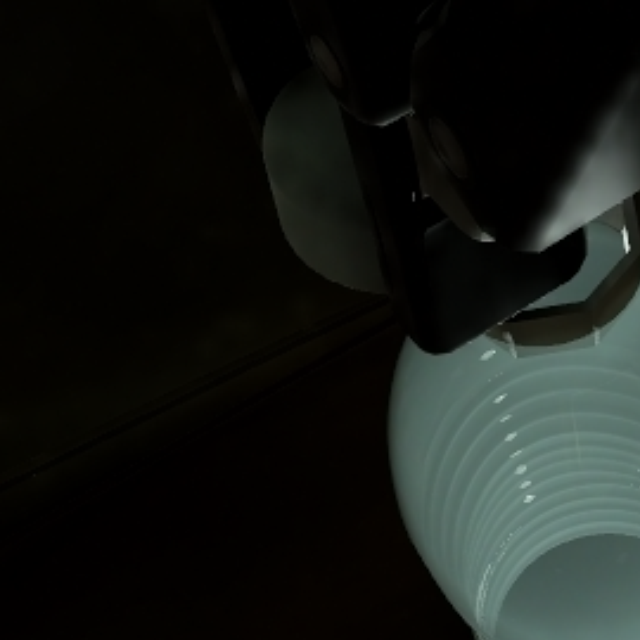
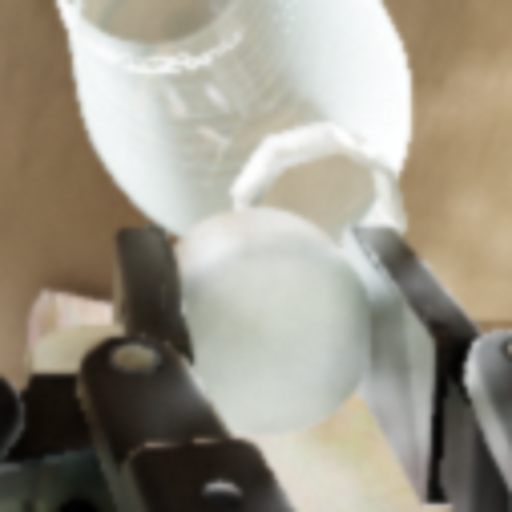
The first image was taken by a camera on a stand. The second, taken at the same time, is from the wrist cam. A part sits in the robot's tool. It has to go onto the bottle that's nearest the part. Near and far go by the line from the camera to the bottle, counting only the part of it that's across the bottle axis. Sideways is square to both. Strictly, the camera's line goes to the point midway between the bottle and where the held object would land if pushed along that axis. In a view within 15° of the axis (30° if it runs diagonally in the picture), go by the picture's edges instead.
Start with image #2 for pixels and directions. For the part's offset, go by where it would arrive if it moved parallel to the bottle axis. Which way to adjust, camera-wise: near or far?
Near.

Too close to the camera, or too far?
Too far.

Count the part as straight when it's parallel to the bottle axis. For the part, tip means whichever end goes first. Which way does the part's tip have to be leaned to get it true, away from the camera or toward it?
Toward

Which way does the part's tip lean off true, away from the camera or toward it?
Away

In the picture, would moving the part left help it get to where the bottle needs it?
No

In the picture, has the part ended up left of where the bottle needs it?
Yes
